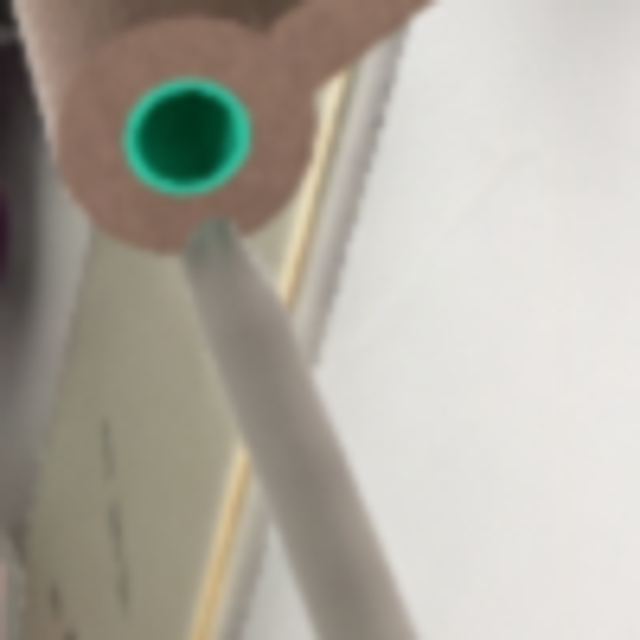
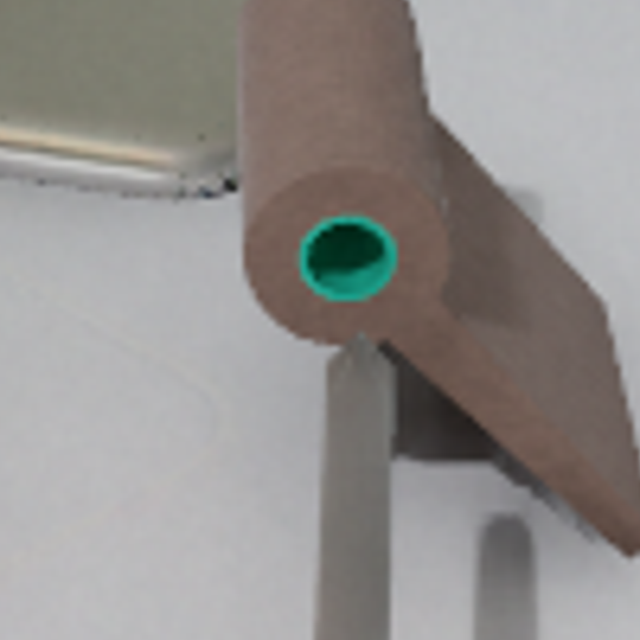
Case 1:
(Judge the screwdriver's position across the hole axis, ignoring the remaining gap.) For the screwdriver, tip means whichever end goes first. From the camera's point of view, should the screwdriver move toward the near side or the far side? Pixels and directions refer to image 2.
Toward the far side.
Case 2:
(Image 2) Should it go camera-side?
No.
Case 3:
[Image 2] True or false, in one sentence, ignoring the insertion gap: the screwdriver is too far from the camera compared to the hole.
False, it is not too far from the camera.
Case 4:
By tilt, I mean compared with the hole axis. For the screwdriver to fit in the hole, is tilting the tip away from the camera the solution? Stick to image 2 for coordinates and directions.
Yes
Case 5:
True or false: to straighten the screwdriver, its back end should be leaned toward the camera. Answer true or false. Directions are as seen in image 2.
true
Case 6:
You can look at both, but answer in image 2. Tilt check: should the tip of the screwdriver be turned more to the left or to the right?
left
